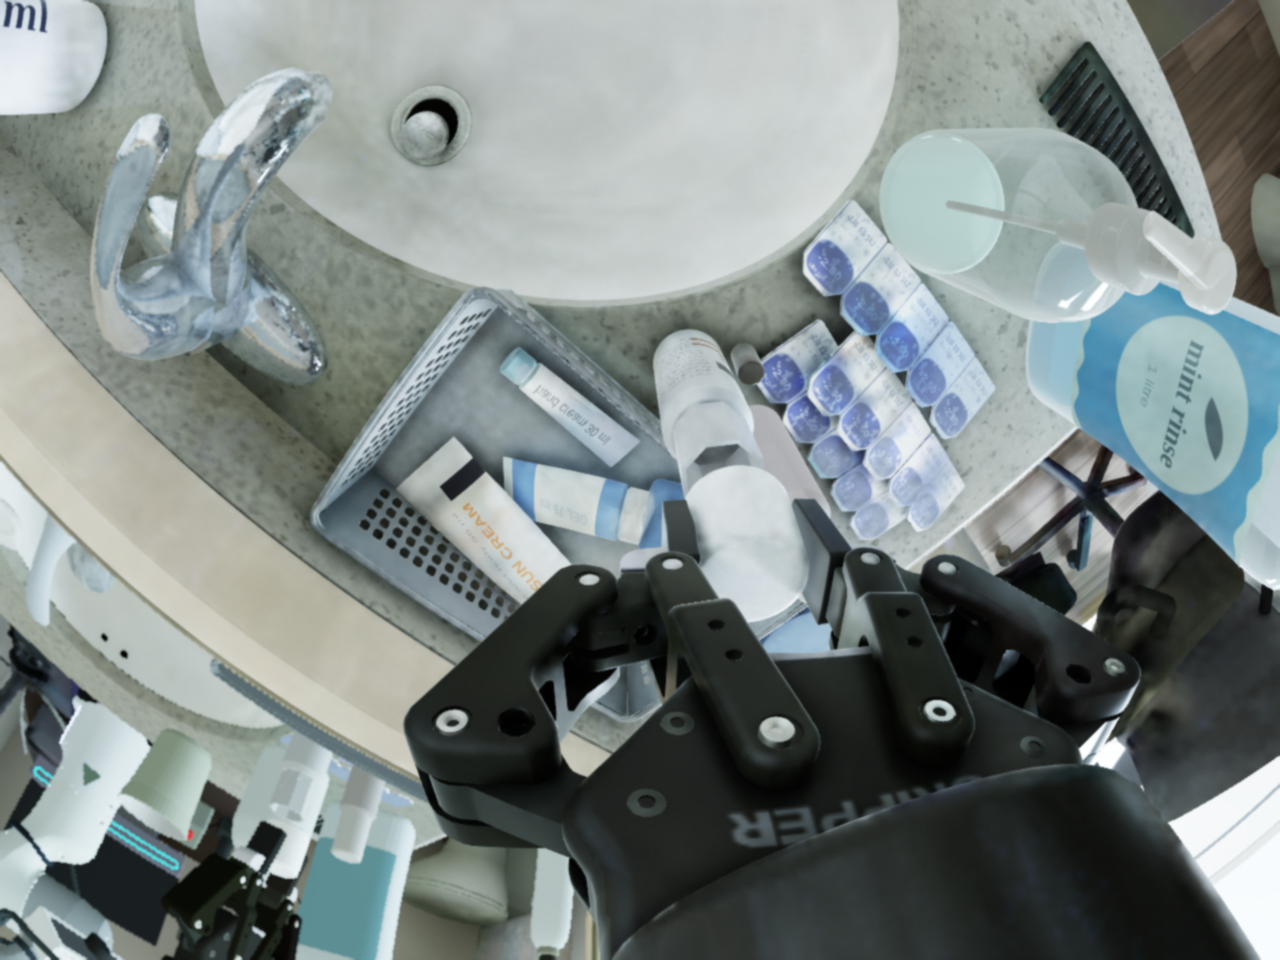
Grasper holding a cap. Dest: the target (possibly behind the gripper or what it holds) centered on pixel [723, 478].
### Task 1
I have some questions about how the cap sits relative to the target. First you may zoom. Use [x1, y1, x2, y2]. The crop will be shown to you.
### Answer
[620, 440, 870, 690]
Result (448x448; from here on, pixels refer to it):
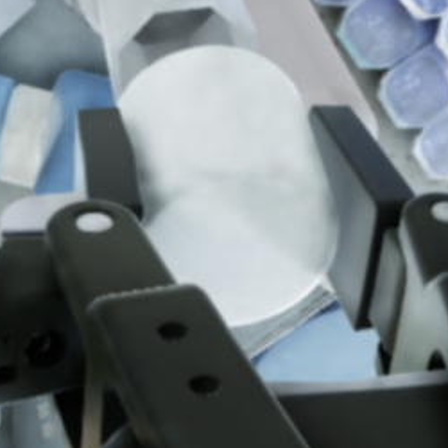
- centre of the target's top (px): [186, 68]
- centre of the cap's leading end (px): [206, 126]
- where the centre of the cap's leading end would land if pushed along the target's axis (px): [194, 90]
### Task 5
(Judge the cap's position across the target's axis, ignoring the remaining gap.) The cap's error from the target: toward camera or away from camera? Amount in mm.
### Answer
Away from camera, 5.0 mm.
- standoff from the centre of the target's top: 12.2 mm
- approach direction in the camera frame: [-0.03, -0.50, 0.86]
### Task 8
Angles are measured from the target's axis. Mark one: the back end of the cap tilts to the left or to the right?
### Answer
left
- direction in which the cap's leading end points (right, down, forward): [0.00, -0.51, 0.86]
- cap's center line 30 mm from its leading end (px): [231, 236]
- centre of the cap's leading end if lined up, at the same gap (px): [197, 103]
